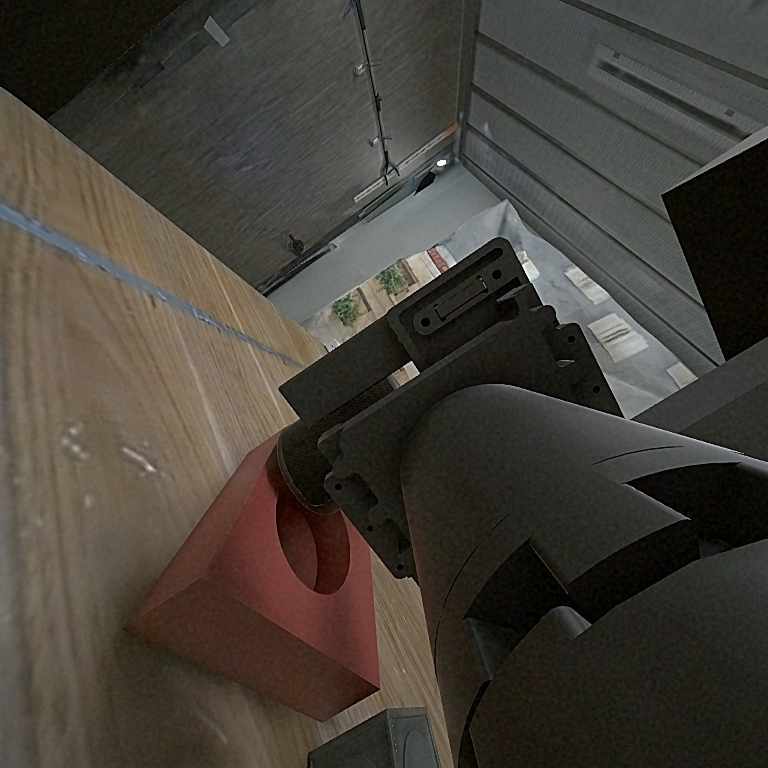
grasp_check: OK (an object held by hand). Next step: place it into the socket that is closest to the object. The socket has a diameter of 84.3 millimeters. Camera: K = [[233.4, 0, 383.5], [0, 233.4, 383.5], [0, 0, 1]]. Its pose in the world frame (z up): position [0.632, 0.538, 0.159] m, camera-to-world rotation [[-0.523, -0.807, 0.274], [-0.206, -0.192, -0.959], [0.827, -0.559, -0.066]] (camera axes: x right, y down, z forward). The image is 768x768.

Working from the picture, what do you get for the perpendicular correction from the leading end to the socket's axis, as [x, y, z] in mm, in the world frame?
[-41.2, 7.8, 0.0]

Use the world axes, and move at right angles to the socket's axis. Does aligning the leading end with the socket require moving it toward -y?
no
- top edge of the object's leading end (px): [290, 428]

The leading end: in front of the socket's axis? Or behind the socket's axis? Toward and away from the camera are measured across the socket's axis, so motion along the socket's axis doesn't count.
behind

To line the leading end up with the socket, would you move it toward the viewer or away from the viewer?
toward

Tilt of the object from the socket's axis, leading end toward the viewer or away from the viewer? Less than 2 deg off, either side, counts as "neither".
neither
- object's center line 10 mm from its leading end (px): [319, 462]
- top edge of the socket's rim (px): [293, 475]
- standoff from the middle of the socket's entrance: 10.1 mm
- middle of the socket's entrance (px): [317, 525]
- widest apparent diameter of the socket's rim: 124 px
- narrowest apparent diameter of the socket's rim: 68 px
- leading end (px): [310, 468]
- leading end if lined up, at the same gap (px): [328, 519]
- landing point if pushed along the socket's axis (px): [300, 474]

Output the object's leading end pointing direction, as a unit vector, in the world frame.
[0.01, 0.01, -1.00]

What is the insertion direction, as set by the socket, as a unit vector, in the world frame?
[0.00, 0.00, -1.00]
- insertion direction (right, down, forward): [-0.83, 0.56, 0.07]

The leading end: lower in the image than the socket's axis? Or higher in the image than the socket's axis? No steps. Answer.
higher

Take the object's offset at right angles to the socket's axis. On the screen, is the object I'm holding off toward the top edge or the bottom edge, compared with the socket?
top
